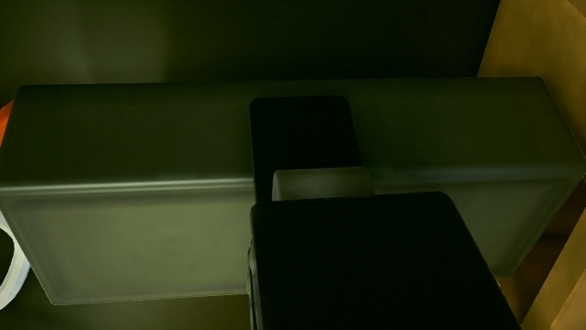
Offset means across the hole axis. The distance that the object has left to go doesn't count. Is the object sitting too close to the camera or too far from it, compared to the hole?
Too close
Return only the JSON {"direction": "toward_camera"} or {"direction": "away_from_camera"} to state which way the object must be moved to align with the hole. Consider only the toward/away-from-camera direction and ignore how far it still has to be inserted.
{"direction": "away_from_camera"}
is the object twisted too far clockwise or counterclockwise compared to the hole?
clockwise
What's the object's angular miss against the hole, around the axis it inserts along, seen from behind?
9.2 degrees clockwise
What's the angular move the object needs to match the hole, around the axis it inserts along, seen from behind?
9.2 degrees counterclockwise
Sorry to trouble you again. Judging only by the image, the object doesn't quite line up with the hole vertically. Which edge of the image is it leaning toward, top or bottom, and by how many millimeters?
Top, 10.4 mm
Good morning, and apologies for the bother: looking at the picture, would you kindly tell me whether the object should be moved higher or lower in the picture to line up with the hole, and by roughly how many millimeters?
Lower, by 10.4 mm
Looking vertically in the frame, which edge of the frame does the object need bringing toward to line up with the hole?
The bottom edge
